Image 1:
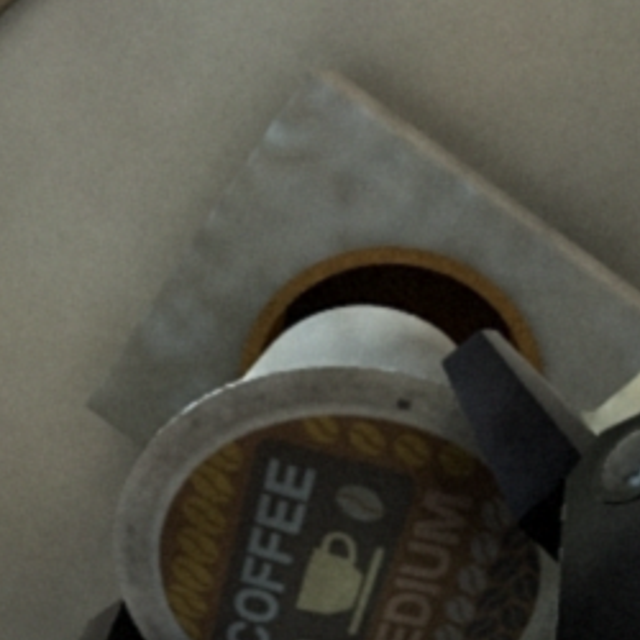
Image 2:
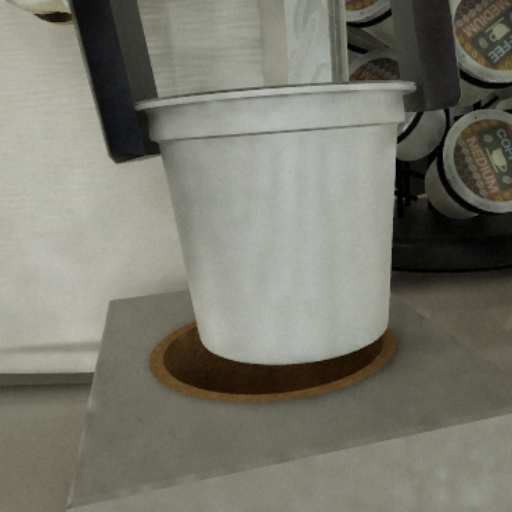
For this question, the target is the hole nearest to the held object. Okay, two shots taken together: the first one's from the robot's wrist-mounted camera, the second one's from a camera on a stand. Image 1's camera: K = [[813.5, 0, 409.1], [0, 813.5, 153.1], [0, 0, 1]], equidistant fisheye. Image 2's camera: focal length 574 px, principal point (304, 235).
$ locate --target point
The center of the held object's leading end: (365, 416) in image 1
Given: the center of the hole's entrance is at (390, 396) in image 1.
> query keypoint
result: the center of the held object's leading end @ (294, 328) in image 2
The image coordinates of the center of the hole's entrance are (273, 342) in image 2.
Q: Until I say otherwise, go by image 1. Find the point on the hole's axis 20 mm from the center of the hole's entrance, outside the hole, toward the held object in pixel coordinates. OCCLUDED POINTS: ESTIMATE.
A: (384, 452)
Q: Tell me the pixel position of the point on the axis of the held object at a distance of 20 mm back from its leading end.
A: (358, 477)
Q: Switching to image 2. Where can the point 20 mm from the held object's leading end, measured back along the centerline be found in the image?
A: (286, 229)
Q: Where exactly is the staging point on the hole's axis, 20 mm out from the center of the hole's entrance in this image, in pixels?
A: (266, 245)
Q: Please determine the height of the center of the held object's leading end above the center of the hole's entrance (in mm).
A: 3.0 mm
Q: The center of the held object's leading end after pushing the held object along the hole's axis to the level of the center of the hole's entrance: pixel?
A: (295, 342)
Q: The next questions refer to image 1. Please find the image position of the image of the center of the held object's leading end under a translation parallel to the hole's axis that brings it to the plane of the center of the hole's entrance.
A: (366, 408)
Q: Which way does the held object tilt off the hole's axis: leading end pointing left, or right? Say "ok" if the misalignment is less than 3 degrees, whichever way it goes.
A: ok
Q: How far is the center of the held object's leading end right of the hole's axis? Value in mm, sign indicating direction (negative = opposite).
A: -3.5
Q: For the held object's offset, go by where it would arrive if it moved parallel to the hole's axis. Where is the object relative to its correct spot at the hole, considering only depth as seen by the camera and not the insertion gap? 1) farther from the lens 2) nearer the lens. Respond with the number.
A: 1
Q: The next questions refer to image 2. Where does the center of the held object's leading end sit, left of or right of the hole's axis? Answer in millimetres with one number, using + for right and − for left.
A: +4.3
